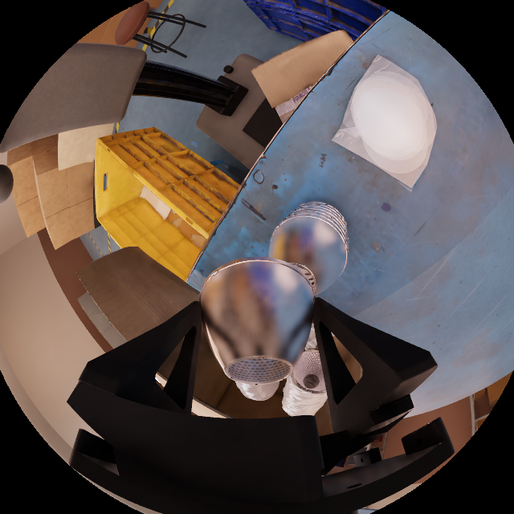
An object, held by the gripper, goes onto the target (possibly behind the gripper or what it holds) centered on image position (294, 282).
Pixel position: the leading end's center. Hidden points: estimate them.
[257, 306]

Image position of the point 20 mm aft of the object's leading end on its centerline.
[257, 331]

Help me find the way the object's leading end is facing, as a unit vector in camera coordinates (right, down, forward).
[-0.02, -0.51, 0.86]

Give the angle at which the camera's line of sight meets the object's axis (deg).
45

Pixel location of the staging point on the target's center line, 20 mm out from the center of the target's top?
[284, 301]

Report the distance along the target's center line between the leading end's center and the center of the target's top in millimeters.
28.4 mm

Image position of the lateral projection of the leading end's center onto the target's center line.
[280, 310]

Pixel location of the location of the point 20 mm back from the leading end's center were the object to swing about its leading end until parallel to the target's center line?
[241, 329]

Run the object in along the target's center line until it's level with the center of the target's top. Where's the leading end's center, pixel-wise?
[273, 280]

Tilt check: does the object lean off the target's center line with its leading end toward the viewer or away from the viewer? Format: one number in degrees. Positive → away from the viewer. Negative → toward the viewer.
10

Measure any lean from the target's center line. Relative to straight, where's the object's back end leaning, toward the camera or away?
It's leaning toward the camera.

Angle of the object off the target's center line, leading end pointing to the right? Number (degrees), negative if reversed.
-25

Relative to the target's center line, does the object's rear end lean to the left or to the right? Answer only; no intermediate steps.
right

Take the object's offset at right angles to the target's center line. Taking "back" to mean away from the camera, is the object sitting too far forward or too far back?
too far back

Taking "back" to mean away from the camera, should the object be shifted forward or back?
forward

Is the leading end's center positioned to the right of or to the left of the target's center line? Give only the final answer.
left

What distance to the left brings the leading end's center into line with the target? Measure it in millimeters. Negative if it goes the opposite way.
-13.3
